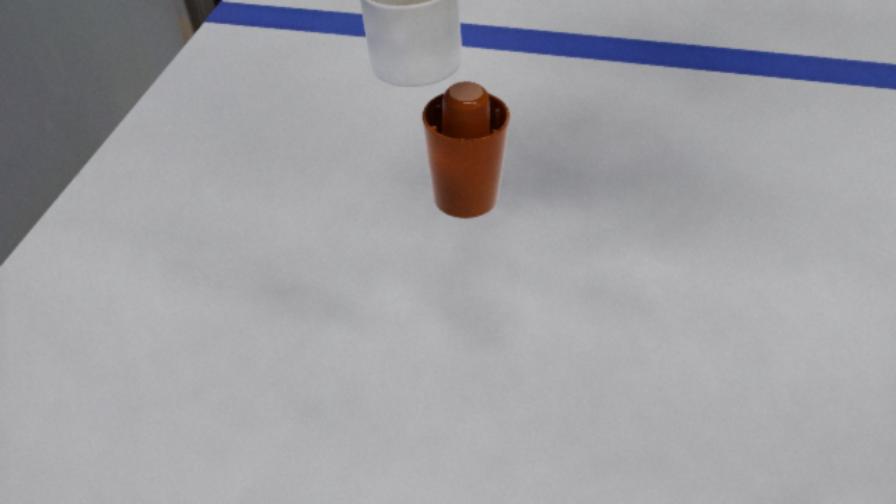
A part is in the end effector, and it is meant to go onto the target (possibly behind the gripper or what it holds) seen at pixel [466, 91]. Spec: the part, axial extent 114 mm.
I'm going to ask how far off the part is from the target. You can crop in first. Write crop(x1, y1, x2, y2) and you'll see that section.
crop(340, 0, 540, 200)
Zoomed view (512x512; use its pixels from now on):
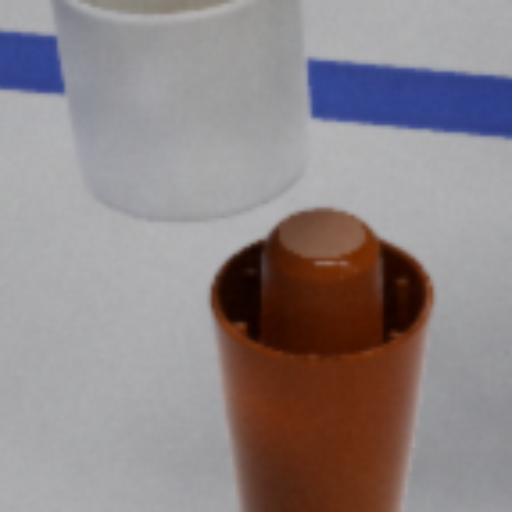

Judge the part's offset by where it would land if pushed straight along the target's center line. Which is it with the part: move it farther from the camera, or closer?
Move it closer to the camera, 2 mm.

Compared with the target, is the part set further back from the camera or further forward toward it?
Further back

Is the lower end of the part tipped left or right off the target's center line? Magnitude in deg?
3 degrees right

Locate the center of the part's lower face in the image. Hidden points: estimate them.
(195, 159)

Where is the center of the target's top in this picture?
(321, 233)

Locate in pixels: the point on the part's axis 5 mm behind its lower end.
(188, 100)

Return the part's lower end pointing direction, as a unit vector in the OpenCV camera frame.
[0.07, 0.70, 0.71]

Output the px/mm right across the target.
12.8

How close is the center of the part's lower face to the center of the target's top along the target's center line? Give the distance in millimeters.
6 mm

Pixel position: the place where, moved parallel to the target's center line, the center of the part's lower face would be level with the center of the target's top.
(198, 222)

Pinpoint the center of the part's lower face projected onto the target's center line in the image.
(322, 170)

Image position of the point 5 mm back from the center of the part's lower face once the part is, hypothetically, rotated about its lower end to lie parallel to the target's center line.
(192, 100)
